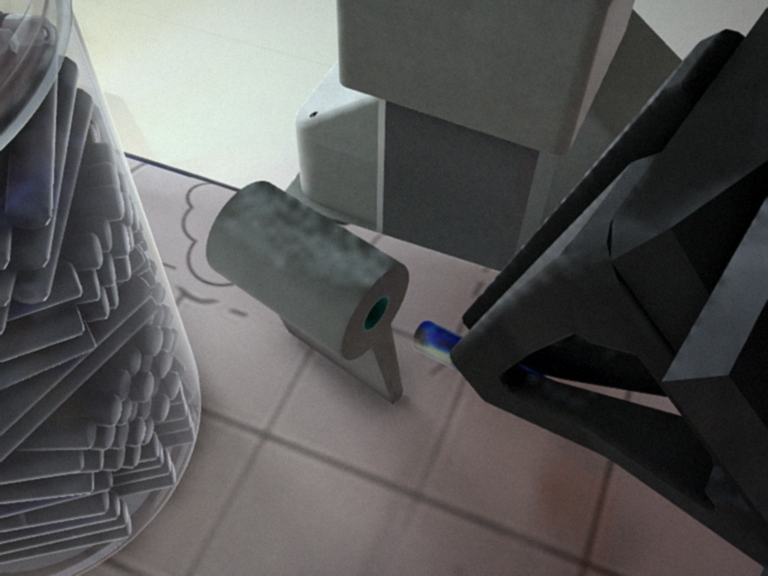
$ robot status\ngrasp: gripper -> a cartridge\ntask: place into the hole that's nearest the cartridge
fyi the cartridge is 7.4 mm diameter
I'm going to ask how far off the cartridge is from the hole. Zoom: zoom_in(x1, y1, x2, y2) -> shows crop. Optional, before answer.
zoom_in(310, 240, 460, 390)
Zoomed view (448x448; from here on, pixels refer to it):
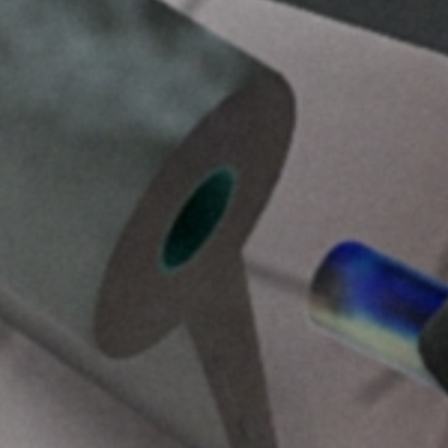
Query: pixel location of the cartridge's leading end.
(327,280)
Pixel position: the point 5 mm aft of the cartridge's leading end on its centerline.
(382,307)
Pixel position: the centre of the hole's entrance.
(198,219)
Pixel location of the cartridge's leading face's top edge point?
(349,237)
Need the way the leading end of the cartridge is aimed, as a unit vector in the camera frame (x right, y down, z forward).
[-0.81, -0.38, 0.44]
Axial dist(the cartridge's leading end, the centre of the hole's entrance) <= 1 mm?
No
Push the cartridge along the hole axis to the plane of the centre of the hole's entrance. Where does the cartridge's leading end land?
(203,200)
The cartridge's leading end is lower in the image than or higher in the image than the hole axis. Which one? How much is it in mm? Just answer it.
1.5 mm higher
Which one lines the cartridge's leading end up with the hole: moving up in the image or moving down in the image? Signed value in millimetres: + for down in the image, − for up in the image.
1.5
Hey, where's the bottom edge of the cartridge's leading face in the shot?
(305,324)
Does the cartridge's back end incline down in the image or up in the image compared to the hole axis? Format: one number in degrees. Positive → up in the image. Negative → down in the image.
6
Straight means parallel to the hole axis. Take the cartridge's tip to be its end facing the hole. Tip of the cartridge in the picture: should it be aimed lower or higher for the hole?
higher
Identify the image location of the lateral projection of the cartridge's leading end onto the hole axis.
(321,299)
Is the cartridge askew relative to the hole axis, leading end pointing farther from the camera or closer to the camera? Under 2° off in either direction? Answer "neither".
Farther
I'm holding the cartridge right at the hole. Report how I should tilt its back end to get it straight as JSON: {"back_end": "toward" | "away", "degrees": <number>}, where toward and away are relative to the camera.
{"back_end": "away", "degrees": 6}
